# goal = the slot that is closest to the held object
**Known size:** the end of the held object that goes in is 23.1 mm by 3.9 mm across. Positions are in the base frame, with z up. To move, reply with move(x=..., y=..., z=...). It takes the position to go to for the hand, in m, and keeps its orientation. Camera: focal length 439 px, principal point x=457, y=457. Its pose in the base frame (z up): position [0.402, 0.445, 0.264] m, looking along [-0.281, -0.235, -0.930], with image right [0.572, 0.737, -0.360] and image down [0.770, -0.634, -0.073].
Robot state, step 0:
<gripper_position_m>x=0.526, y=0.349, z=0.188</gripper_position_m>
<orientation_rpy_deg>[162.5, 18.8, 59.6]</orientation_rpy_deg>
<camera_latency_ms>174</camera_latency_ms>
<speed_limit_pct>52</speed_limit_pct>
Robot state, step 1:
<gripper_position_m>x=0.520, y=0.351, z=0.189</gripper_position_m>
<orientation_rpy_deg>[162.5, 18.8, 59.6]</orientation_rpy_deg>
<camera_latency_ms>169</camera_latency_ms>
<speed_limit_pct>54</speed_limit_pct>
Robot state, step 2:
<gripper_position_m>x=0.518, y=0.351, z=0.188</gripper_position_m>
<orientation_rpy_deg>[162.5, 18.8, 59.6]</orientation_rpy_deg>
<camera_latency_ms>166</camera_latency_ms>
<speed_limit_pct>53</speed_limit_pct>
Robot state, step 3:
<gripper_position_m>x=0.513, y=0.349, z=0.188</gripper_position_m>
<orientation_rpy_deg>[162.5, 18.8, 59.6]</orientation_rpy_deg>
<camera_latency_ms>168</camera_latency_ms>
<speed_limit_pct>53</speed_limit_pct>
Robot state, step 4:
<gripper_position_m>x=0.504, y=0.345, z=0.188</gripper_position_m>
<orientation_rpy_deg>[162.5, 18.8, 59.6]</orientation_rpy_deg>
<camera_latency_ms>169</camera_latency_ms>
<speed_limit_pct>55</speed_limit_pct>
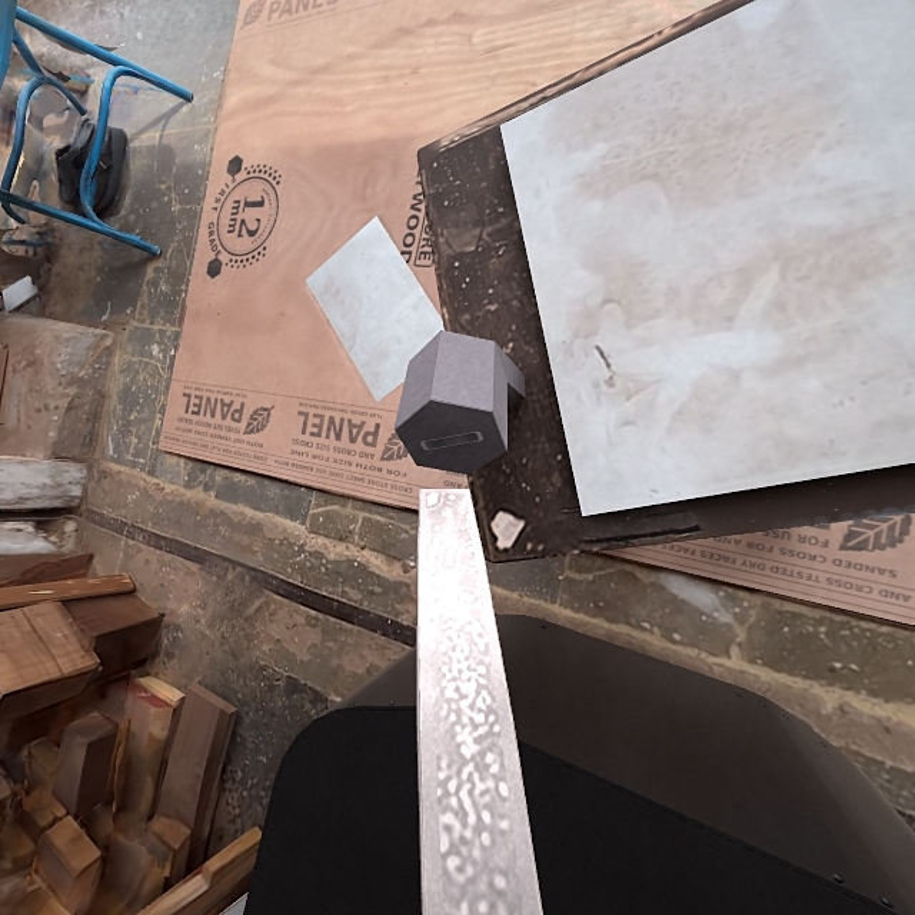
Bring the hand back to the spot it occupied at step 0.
move(x=0.526, y=0.349, z=0.188)
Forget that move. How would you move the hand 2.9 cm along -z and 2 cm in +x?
move(x=0.524, y=0.345, z=0.159)
